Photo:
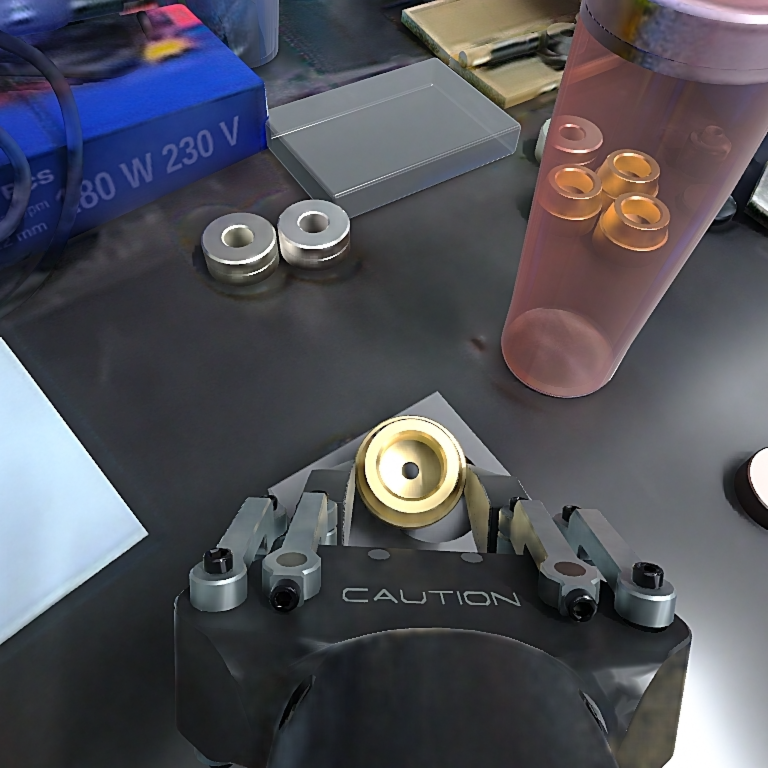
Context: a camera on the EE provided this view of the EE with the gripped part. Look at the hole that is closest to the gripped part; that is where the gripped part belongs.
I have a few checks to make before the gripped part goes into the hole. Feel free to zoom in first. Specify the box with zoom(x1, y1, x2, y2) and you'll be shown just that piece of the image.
zoom(300, 330, 550, 580)
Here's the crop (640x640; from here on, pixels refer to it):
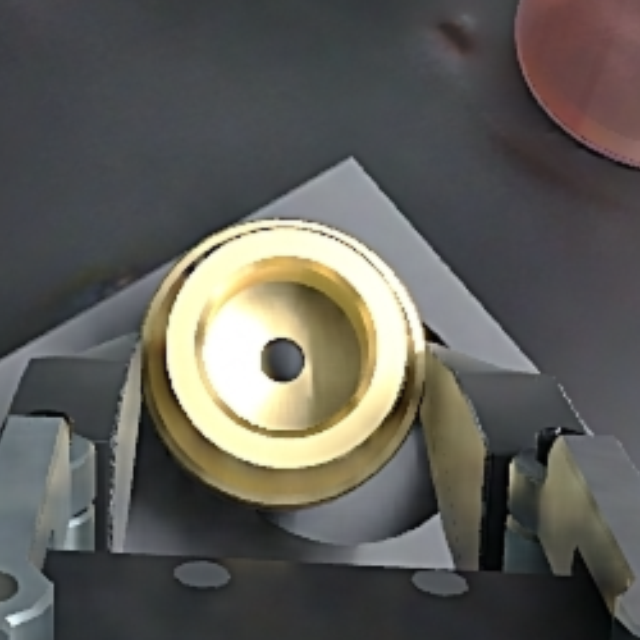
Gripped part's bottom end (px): (278, 372)
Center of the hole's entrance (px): (341, 412)
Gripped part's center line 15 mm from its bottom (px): (282, 358)
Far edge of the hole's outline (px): (363, 295)
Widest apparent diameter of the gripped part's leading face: 275 px
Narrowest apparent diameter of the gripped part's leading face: 269 px
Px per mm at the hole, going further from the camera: 6.0
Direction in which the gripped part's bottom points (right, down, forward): [0.00, 0.27, 0.96]
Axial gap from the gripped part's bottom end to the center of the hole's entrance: 9.2 mm
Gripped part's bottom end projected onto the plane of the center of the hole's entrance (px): (274, 399)
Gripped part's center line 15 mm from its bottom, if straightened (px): (285, 325)
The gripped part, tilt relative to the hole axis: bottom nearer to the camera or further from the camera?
Further
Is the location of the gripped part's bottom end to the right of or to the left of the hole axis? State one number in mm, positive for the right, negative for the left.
-10.5
